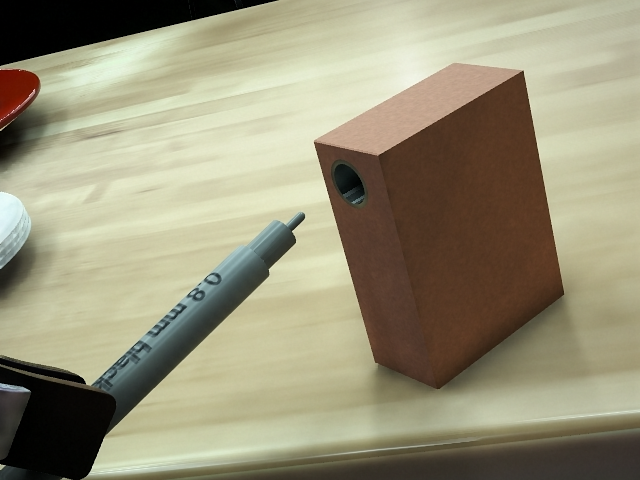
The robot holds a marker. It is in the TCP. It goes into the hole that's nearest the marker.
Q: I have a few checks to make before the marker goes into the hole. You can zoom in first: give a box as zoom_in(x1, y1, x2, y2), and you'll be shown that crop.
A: zoom_in(190, 80, 430, 320)
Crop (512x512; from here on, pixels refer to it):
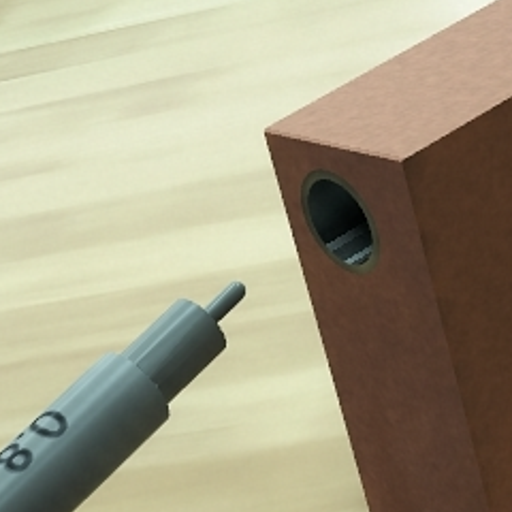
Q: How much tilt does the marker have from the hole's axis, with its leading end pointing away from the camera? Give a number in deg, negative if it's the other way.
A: -3.8
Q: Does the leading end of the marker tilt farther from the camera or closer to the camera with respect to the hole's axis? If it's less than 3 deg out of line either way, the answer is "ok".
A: Closer
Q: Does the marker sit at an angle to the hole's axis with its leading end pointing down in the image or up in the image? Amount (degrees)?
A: 11.8 deg up
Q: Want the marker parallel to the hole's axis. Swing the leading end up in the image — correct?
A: No
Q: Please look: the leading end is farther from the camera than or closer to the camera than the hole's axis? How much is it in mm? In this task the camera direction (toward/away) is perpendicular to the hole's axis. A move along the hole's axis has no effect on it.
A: 2.4 mm farther
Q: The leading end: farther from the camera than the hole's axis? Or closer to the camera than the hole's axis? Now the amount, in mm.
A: 2.4 mm farther
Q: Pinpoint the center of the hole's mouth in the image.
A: (339, 222)
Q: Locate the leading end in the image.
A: (242, 284)
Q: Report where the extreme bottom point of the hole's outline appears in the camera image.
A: (364, 263)
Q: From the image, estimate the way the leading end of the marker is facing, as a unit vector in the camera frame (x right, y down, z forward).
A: [0.65, -0.64, 0.41]
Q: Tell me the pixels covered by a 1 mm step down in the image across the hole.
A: 7.5
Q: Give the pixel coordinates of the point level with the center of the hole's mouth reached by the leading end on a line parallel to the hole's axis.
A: (334, 230)
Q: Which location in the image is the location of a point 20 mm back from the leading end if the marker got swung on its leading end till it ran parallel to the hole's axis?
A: (123, 355)
